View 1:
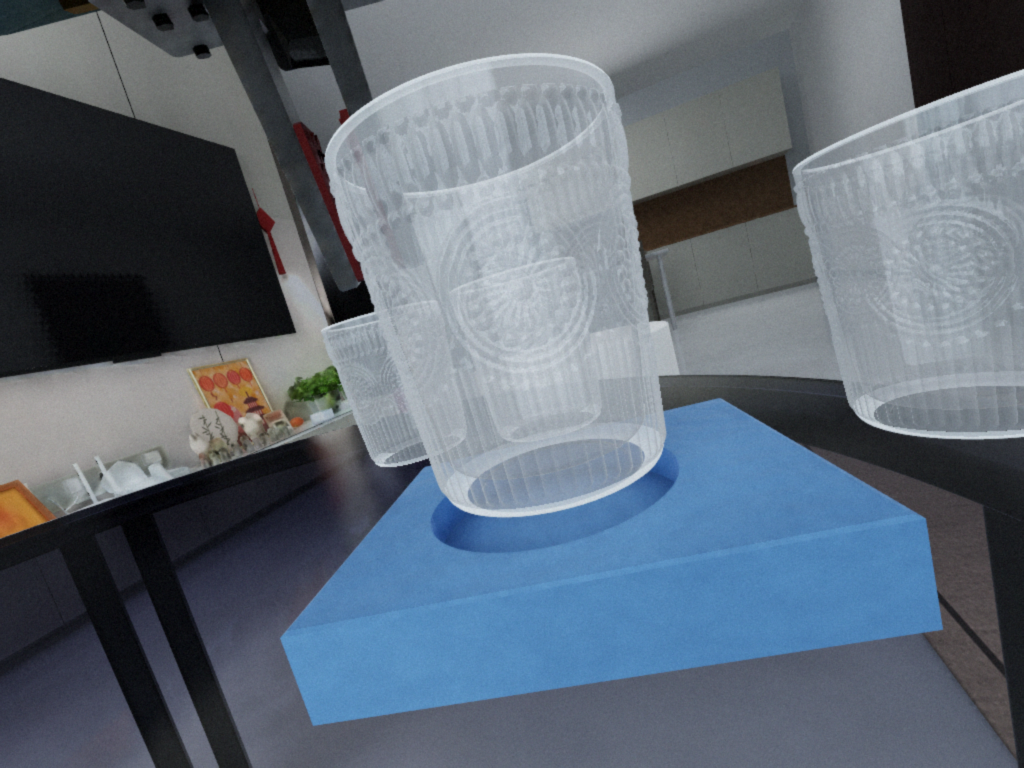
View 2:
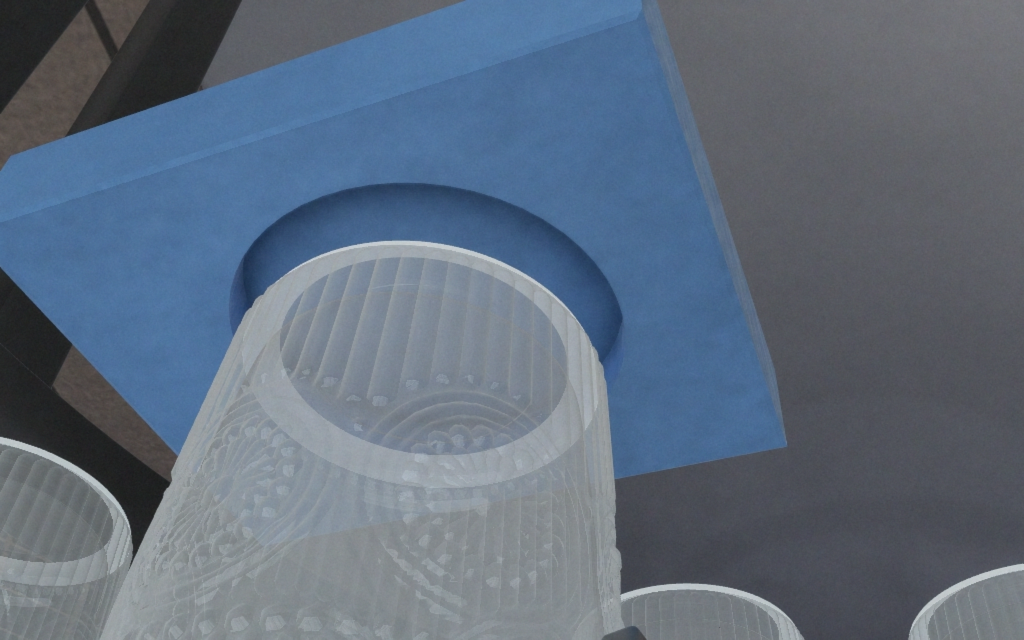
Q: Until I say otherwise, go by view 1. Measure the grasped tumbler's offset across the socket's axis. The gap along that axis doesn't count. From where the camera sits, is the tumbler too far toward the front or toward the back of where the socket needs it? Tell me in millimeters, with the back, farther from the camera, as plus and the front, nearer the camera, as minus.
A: +3 mm
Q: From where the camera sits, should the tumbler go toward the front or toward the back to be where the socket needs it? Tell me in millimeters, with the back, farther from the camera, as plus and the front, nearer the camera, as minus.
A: -3 mm
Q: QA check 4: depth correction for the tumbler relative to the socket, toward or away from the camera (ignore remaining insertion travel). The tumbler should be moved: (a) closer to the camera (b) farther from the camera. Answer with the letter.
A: a
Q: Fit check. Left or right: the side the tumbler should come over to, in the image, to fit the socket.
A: Left
